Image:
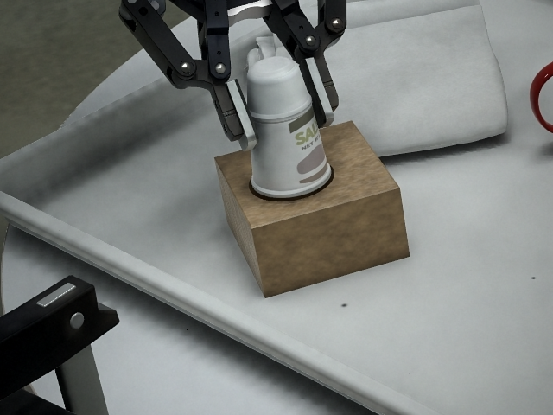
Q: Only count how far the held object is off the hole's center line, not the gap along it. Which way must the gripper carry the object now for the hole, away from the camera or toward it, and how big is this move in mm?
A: Away from the camera, 4.4 mm.
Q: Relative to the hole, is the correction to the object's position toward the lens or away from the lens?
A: Away from the lens
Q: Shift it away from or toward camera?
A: Away
